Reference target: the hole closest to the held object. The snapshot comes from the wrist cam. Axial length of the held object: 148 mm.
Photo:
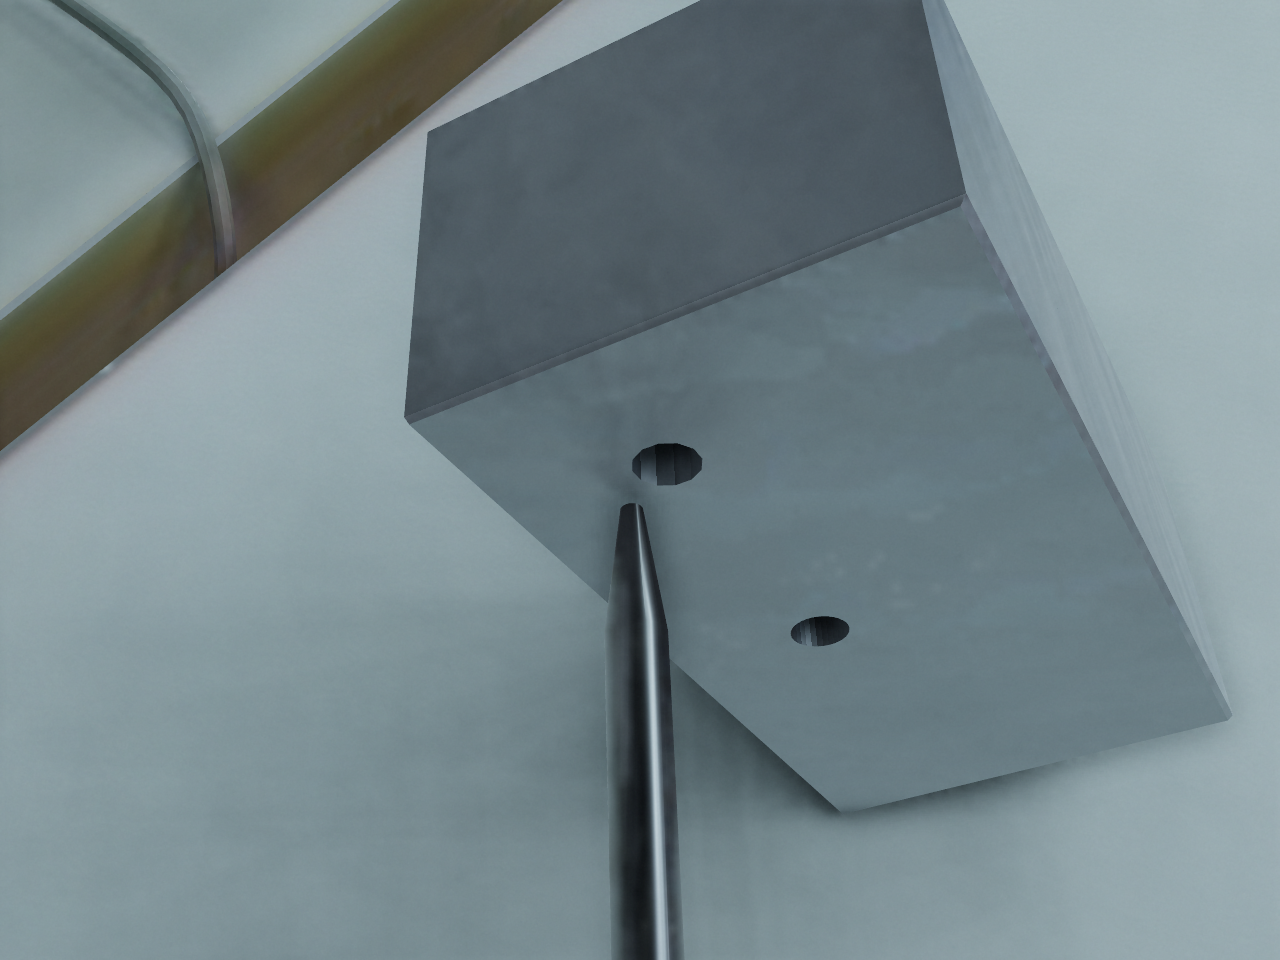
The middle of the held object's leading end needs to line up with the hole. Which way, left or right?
Right

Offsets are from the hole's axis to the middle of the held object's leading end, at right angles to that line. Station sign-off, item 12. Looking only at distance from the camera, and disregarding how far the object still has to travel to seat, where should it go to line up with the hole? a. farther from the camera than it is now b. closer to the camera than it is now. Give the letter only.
b

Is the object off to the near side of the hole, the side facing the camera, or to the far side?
far

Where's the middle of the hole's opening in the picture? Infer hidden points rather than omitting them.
[667, 464]

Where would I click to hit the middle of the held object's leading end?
[631, 509]

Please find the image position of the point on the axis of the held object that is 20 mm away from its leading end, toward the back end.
[639, 744]

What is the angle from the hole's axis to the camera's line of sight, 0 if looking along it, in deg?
53

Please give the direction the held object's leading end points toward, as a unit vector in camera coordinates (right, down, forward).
[-0.03, -0.80, 0.59]

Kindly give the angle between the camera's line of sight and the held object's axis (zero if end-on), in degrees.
55

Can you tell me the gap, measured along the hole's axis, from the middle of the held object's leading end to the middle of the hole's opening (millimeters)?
1.4

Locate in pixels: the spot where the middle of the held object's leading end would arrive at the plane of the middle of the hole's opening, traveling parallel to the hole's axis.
[631, 495]

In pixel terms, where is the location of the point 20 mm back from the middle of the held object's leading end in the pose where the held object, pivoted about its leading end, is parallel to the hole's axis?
[639, 744]
